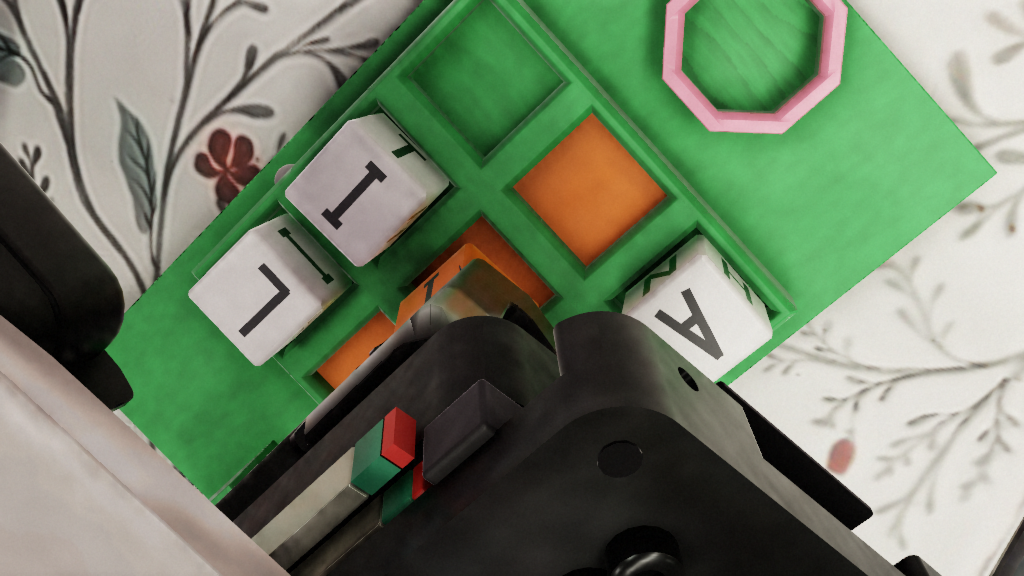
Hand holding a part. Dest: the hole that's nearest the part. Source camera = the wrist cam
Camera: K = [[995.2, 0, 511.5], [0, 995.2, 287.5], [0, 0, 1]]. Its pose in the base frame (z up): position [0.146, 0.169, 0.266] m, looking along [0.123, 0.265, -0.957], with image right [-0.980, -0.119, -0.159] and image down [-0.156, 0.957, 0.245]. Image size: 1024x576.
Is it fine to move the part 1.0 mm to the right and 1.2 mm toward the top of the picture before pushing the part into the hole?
No. Tilt the part's rear end 8° to the left and 13° toward the top of the picture, pivoting on its leading end. Then make that move, and guide it straight in.
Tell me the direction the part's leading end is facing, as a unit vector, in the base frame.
[0.17, -0.20, -0.96]
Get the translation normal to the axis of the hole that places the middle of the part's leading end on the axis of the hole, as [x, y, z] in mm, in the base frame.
[-0.8, -1.3, 0.0]
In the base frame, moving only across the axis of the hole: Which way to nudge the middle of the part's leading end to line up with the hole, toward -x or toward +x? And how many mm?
0.8 mm -x
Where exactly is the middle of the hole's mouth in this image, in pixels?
[478, 293]
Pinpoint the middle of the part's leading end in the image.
[469, 304]
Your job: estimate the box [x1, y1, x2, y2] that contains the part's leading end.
[397, 238, 542, 365]
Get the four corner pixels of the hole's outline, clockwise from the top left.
[398, 287], [480, 211], [561, 298], [477, 371]
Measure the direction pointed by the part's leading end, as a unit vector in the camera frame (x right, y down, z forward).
[0.01, -0.46, 0.89]
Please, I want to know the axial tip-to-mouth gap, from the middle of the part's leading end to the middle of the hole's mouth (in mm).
4.3
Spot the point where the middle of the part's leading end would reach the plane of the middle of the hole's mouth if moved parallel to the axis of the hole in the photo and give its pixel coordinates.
[474, 298]
